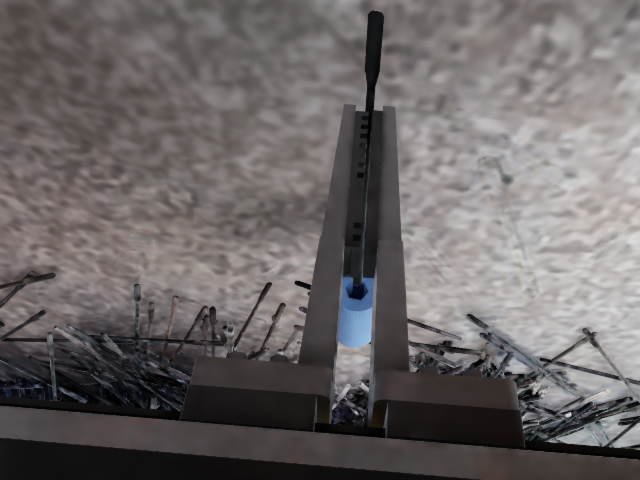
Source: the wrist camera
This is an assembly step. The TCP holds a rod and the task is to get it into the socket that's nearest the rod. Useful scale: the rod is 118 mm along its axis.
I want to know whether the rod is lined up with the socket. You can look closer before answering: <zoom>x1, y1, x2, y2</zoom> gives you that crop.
<zoom>300, 240, 400, 340</zoom>
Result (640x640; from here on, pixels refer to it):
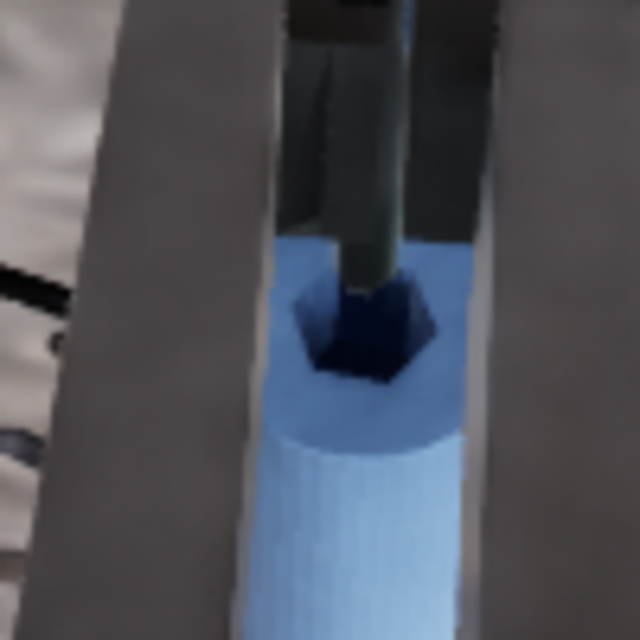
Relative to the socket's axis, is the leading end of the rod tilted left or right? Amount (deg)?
Hard to tell from this view: probably between 24 degrees left and 21 degrees right. A closer look or another angle would help.
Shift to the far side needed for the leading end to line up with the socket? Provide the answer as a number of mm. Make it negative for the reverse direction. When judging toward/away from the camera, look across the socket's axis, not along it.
3.6
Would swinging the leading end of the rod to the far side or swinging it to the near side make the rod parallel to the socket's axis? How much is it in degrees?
Hard to tell from this view: somewhere between 16 degrees to the near side and 28 degrees to the far side. A closer look or another angle would help.
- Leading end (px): [362, 283]
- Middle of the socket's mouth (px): [363, 320]
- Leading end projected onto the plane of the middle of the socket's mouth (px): [356, 367]
